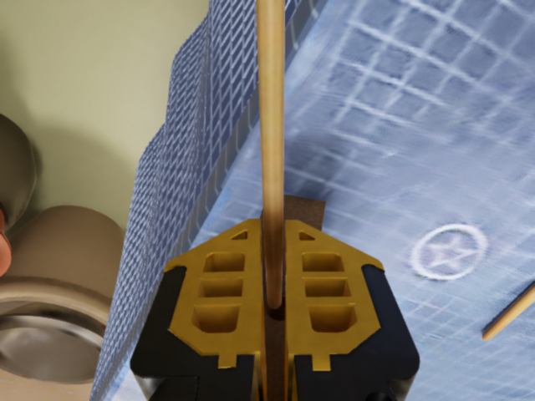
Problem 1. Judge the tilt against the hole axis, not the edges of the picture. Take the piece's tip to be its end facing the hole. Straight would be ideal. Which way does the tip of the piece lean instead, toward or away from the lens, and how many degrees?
Toward the lens, 9°

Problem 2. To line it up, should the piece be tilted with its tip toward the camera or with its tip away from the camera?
Tilt it 9° with its tip away from the camera.

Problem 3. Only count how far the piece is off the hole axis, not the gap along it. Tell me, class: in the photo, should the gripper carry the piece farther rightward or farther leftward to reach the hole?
It should carry it farther rightward.

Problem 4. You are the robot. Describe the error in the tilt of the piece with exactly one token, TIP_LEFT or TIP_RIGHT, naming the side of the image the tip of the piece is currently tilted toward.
TIP_RIGHT

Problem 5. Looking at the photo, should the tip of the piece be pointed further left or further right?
It should be pointed further left.
